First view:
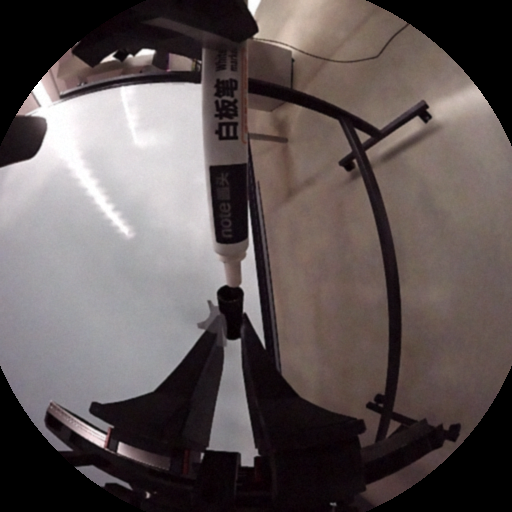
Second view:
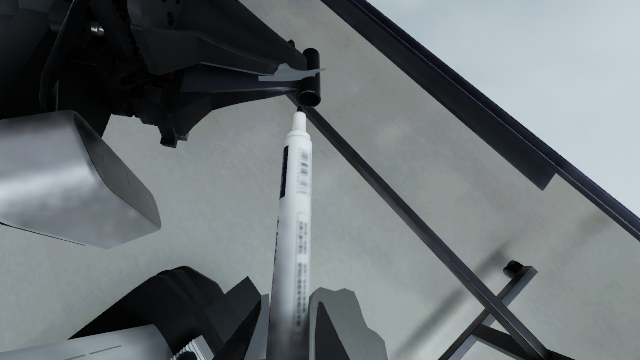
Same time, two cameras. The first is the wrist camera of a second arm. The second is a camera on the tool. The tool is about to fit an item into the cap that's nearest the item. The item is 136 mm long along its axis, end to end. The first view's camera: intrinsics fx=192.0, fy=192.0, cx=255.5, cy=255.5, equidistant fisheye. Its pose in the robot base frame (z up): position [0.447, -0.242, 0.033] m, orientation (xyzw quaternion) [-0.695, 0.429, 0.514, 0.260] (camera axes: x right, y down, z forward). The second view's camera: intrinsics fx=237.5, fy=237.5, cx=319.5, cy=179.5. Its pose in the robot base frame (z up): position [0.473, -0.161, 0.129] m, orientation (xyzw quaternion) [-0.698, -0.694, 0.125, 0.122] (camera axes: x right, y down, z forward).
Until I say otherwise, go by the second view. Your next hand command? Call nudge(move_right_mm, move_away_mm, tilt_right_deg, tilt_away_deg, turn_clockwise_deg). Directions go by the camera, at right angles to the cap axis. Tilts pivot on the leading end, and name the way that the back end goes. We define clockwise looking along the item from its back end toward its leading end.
nudge(4.9, -1.9, -1, 3, 0)
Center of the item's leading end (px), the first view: (235, 294)
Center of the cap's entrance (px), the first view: (230, 292)
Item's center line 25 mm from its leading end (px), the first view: (231, 250)
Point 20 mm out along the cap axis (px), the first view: (229, 260)
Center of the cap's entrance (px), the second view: (308, 99)
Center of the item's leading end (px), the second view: (300, 105)
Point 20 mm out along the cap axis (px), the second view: (307, 128)
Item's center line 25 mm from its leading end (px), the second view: (298, 140)
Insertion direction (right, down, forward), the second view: [0.01, -0.92, 0.40]
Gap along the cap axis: 3.3 mm
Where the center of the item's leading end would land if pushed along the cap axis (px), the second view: (300, 101)
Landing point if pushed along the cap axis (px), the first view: (235, 299)

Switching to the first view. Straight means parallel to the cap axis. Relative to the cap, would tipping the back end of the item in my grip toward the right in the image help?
Yes

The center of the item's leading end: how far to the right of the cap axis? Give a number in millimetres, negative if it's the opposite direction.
+2.5

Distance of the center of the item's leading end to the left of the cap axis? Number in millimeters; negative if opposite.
-2.5
